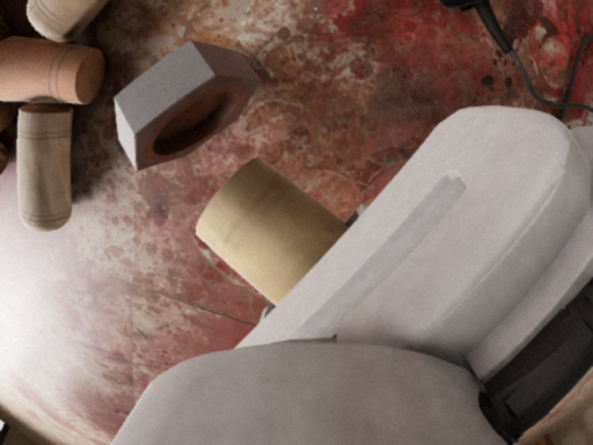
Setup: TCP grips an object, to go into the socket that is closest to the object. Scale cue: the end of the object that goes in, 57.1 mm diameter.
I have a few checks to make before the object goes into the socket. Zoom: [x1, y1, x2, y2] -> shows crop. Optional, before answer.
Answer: [80, 20, 420, 360]
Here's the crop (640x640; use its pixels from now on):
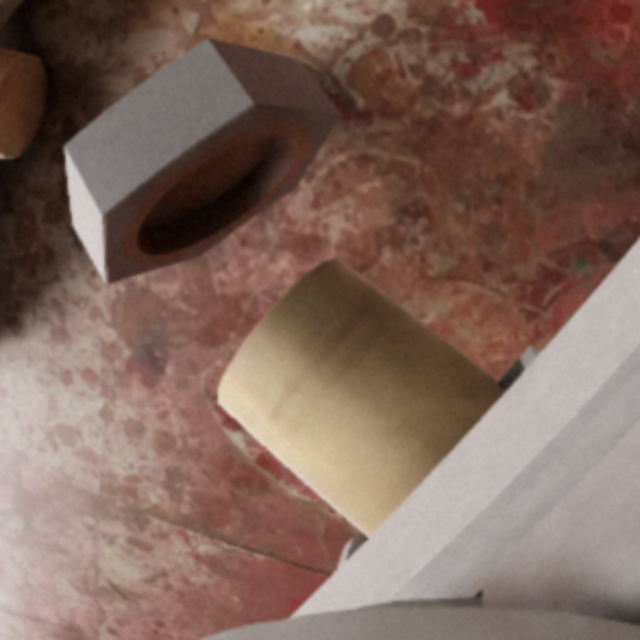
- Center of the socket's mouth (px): [218, 198]
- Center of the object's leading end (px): [278, 330]
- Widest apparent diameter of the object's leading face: 187 px
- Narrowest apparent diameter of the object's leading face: 36 px
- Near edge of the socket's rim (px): [200, 164]
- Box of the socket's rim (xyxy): [137, 135, 297, 254]
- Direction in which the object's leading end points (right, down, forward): [-0.77, -0.64, -0.05]
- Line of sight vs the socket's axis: 69.4°
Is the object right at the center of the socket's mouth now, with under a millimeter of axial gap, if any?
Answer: No
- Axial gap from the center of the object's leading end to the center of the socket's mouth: 46 mm
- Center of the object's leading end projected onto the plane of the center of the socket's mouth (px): [199, 211]
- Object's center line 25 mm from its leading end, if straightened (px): [324, 399]
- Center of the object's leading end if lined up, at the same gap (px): [297, 317]
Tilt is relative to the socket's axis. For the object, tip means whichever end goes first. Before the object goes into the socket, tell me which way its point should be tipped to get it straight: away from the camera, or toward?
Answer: Toward
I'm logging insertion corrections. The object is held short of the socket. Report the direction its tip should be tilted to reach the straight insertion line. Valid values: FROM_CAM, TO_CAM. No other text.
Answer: TO_CAM
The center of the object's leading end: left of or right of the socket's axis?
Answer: Left
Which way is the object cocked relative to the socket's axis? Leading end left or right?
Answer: Left
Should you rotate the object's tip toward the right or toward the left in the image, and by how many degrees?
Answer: Toward the right, 15.5°
